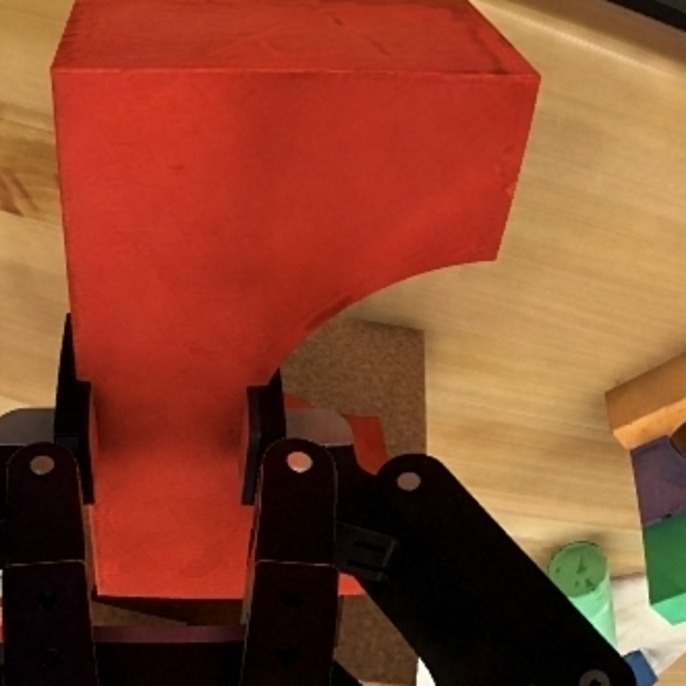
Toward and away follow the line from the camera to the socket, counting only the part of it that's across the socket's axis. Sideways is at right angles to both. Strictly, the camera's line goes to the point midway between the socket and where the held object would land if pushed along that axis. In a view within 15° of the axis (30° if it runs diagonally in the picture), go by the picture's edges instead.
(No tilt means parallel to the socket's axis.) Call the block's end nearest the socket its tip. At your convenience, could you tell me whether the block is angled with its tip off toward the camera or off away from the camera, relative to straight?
Toward

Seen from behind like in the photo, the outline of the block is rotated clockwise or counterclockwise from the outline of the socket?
counterclockwise

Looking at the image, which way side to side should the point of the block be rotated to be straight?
Left

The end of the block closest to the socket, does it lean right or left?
It leans right.
